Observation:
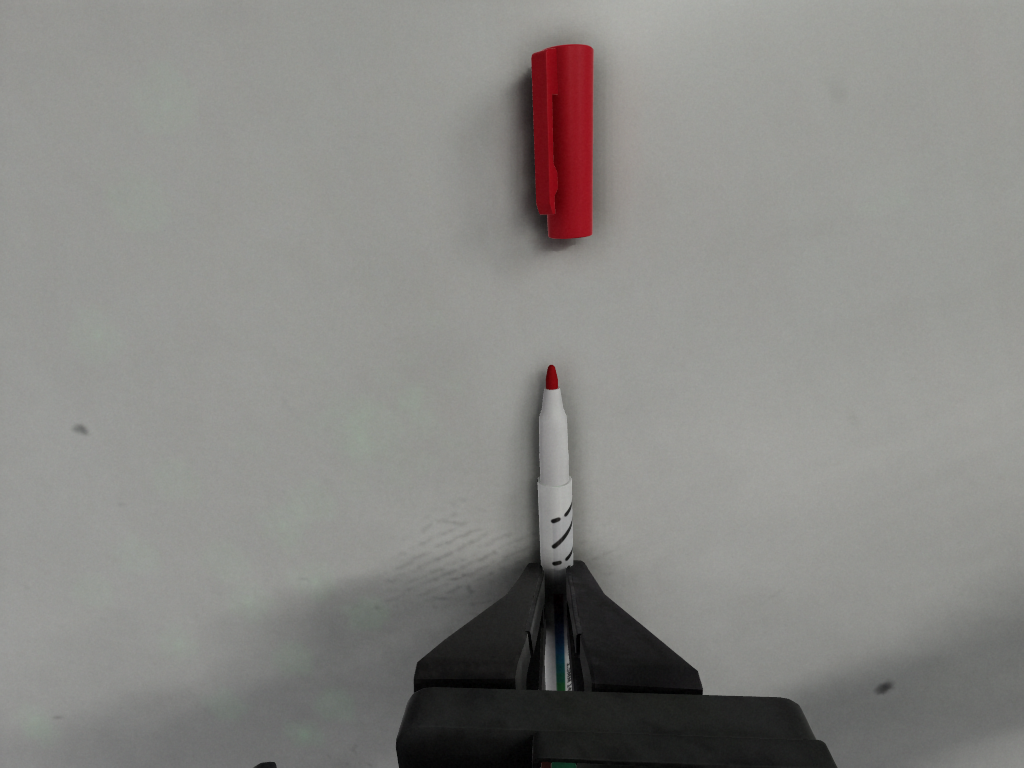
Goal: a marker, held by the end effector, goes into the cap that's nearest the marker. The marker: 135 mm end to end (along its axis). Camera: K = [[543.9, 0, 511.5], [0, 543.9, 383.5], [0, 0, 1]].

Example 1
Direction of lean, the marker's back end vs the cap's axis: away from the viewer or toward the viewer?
Toward
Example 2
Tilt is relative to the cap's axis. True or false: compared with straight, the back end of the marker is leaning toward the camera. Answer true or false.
true
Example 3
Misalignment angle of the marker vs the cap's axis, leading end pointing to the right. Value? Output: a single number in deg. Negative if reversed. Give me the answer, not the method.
1
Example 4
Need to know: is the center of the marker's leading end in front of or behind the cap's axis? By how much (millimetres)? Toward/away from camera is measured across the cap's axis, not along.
Can't tell exactly from this view: probably between 2 mm in front and 8 mm behind. I'd look again from closer, or from another side.
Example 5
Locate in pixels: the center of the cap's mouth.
(570, 236)
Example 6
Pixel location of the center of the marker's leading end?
(551, 364)
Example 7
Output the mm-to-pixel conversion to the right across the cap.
4.1
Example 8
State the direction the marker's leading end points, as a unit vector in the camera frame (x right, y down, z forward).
[-0.05, -0.95, -0.32]
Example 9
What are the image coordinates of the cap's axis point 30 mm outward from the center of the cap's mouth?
(573, 352)
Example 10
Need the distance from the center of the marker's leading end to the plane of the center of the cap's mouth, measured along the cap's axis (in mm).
34 mm
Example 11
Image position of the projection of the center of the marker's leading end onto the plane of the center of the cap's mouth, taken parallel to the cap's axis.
(545, 236)
